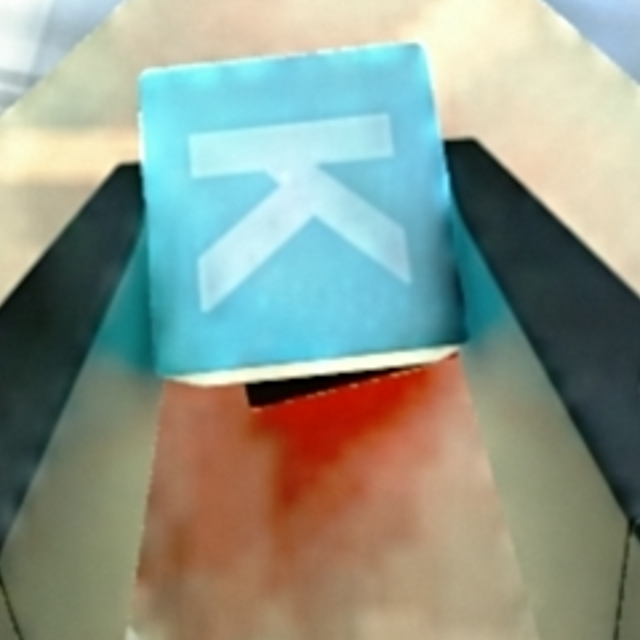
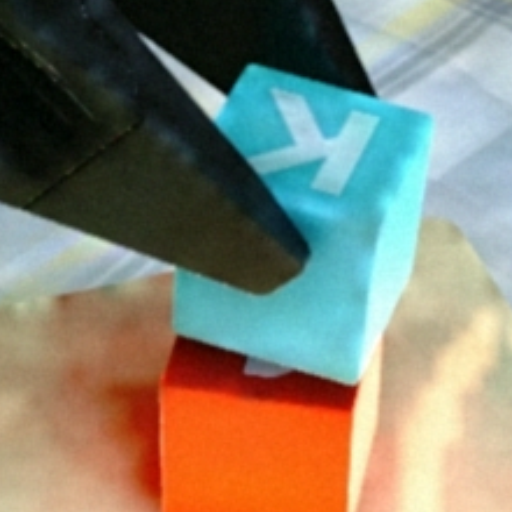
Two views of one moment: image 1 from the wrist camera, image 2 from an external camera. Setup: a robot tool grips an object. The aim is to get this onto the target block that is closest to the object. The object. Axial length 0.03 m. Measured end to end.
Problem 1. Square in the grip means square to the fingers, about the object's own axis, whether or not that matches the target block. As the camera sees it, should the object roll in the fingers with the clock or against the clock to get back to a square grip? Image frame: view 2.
with the clock
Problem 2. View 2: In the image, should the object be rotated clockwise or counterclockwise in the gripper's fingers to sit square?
clockwise
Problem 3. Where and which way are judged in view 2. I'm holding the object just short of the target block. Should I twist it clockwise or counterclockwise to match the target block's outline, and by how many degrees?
Counterclockwise, 8 degrees.
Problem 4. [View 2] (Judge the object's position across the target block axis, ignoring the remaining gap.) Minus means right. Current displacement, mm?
-2.8 mm
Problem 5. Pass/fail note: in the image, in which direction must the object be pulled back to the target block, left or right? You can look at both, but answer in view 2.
Left
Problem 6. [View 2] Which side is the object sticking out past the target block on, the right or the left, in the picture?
right
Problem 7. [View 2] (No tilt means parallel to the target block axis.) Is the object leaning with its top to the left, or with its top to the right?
Top to the right
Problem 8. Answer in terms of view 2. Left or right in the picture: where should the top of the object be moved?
Left
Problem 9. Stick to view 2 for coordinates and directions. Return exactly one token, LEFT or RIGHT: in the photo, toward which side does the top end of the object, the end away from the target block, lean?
RIGHT
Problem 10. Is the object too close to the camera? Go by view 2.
No.
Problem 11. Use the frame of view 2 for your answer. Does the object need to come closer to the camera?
Yes.
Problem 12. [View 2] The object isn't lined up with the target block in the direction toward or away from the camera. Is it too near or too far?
Too far
